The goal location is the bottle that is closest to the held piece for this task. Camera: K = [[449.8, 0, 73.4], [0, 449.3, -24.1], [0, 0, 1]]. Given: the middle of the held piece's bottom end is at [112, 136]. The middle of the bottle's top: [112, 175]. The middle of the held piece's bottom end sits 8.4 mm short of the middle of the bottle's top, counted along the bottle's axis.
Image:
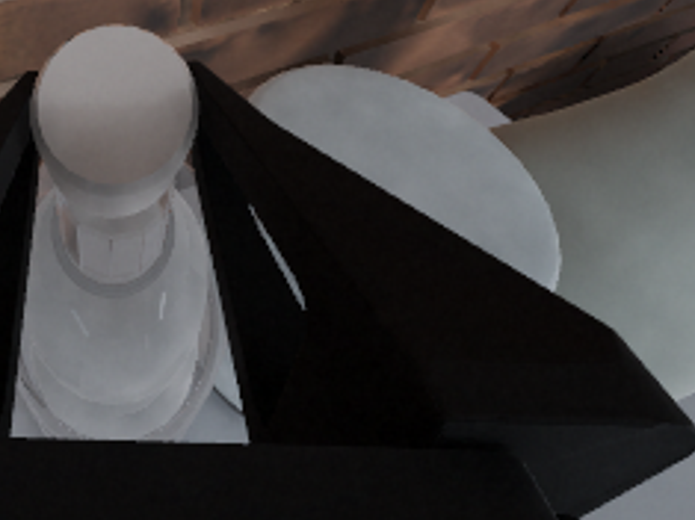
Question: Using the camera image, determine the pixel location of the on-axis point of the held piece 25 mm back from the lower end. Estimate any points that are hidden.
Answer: [113, 105]

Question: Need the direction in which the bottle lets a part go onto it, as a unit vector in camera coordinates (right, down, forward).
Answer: [0.04, 0.78, 0.62]

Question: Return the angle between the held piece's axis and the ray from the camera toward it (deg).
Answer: 14.8°

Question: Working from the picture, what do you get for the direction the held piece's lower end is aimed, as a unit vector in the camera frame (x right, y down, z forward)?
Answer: [0.06, 0.56, 0.82]

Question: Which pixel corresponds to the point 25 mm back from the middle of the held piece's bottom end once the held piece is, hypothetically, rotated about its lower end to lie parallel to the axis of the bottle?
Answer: [113, 75]

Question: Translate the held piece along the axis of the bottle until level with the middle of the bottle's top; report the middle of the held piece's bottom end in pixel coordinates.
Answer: [112, 154]

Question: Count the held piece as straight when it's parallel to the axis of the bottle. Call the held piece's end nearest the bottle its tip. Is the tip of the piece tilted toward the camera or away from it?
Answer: away

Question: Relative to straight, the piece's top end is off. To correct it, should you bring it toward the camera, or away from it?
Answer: away

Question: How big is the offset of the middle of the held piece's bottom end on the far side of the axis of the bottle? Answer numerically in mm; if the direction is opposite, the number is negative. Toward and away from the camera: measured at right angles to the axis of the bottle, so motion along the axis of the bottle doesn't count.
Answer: 6.0

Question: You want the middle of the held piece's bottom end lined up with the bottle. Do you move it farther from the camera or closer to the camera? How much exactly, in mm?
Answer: closer, 6.0 mm
